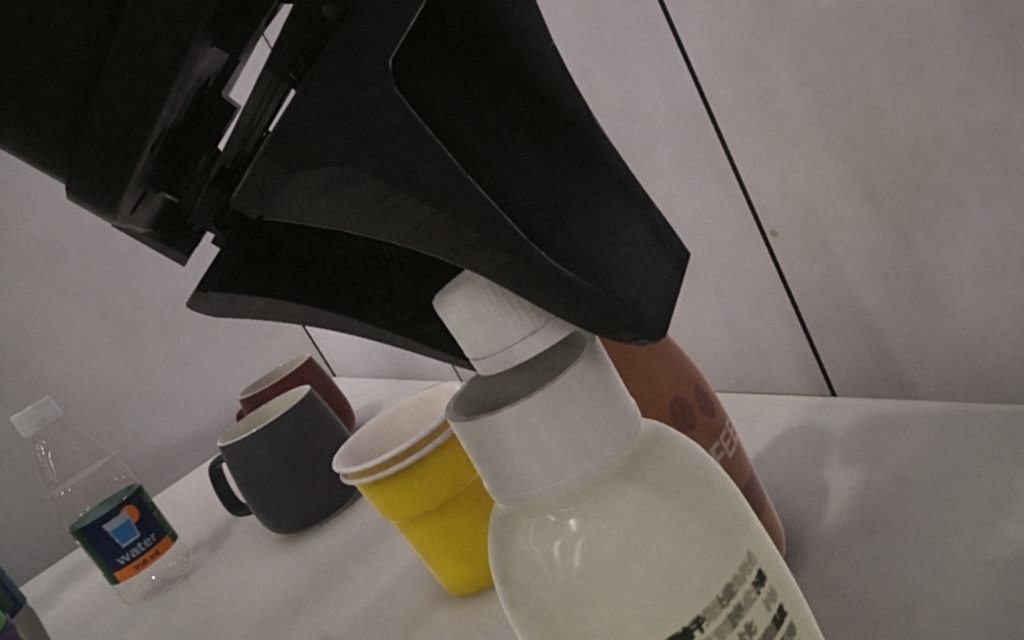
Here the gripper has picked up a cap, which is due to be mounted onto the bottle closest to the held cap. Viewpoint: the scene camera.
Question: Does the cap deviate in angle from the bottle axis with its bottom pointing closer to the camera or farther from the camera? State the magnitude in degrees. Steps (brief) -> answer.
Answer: If it were straight, the cap would be seen about 75° from end-on
It's seen about 79° from end-on
Its top leans 79 - 75 = 4° farther from the camera, so its bottom points closer to the camera
So: closer, 4°

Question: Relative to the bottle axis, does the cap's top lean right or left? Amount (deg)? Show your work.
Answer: Bottom at (557, 317)
10 mm back along its center line: (529, 276)
If it were straight, that would be at (533, 274)
The difference has a component of 5.0 px left
At about 5.01 px/mm, that's 5.0 / 5.01 = 1.0 mm
Its top leans asin(1.0 / 10) = 6° that way, so its bottom points right
So: left, 6°

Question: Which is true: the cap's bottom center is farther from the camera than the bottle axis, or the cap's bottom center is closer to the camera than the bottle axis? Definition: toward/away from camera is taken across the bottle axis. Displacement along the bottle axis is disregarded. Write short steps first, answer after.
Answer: Bottom at (557, 317), bottle at (519, 372)
Gap along the axis ≈ 4.1 mm
Pushed straight on, it lands at (566, 334)
Its miss has a component of 10.2 px farther from the camera
Scale that way ≈ 1.43 px/mm
Offset = 10.2 / 1.43 = 7.1 mm
So: farther
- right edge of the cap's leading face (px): (636, 262)
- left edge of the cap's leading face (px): (478, 371)
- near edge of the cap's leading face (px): (570, 333)
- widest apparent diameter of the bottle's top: 172 px
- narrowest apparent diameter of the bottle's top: 51 px
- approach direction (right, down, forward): [0.48, 0.85, 0.23]
